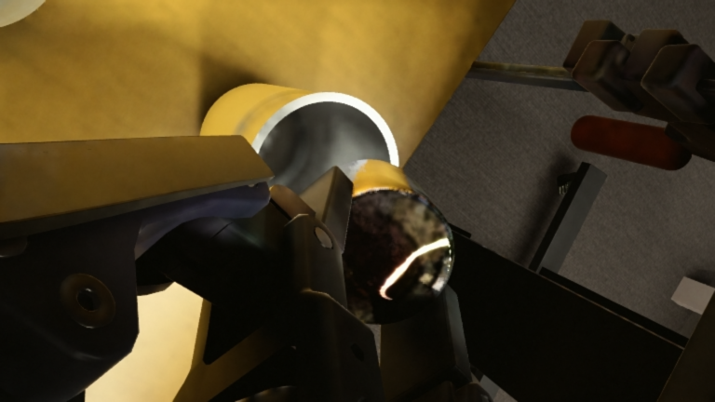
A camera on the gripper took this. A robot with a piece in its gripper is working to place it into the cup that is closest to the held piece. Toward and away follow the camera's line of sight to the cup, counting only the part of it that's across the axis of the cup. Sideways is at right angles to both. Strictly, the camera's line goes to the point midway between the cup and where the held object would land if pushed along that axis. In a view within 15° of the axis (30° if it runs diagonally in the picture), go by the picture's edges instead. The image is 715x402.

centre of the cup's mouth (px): (324, 176)
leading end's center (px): (366, 220)
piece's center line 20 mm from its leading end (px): (376, 246)
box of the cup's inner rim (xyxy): [252, 101, 390, 247]
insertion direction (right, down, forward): [-0.44, -0.24, 0.86]
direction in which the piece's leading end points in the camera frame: [-0.12, -0.32, 0.94]
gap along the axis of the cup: 33.8 mm
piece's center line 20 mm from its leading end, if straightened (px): (400, 240)
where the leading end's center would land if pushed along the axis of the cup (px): (321, 193)
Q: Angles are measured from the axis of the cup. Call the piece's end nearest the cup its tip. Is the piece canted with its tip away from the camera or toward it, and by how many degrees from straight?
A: Tip away from the camera, 15°
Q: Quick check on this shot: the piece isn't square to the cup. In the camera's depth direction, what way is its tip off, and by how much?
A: Away from the camera, 15°
